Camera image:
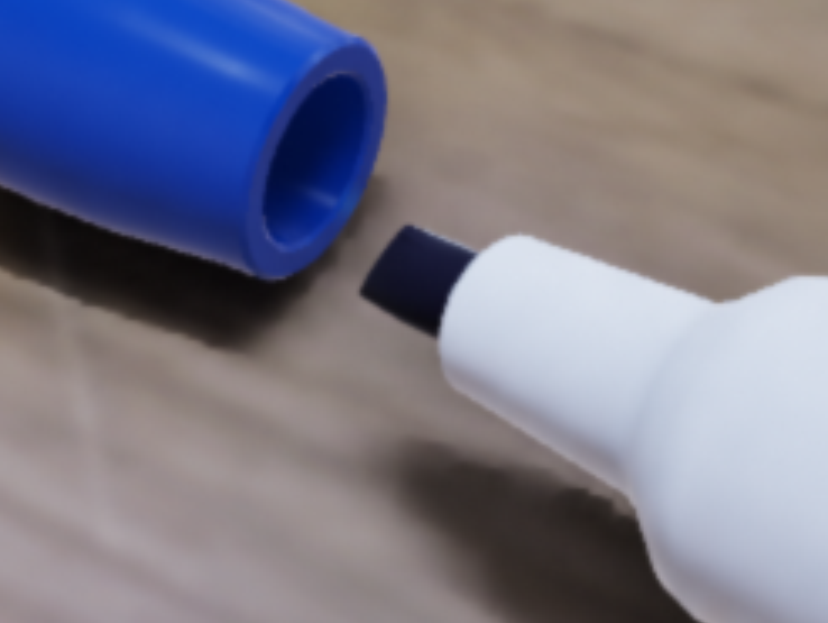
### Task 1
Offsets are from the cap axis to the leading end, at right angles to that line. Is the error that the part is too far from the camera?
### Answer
No
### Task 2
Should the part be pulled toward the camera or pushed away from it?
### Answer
pushed
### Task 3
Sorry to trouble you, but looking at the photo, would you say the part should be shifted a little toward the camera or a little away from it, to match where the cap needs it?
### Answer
away
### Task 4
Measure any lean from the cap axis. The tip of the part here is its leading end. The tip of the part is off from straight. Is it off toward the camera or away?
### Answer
away
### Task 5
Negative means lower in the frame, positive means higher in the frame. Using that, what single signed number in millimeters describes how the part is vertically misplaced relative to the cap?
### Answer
-4.5 mm
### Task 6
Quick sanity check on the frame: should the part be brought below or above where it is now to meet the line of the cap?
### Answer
Above
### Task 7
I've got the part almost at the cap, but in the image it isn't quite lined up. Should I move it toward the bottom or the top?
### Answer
top
